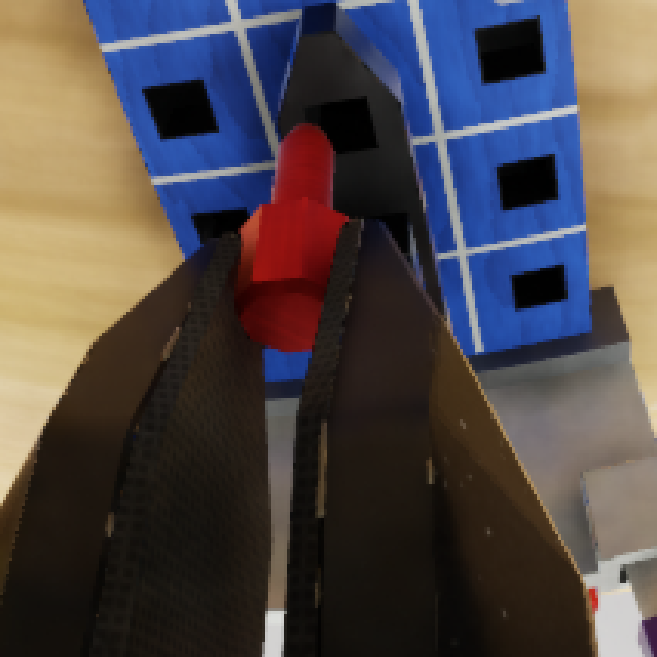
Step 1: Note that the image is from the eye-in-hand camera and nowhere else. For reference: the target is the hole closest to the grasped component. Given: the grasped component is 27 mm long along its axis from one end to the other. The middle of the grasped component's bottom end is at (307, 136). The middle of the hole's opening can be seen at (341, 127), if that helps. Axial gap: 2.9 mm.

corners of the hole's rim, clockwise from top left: (302, 106), (366, 95), (379, 147), (316, 158)
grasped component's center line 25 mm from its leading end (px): (293, 307)
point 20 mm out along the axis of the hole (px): (339, 240)
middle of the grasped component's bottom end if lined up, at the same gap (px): (340, 141)
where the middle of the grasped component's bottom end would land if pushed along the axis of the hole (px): (308, 122)
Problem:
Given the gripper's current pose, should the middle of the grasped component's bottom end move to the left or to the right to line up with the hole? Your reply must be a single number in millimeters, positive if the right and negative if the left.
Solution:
+3.9
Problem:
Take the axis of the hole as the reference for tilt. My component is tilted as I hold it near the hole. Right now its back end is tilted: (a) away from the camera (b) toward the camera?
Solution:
a
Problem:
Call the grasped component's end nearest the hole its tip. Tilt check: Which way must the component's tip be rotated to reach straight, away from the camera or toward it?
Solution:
The tip must be rotated 6° away from the camera.
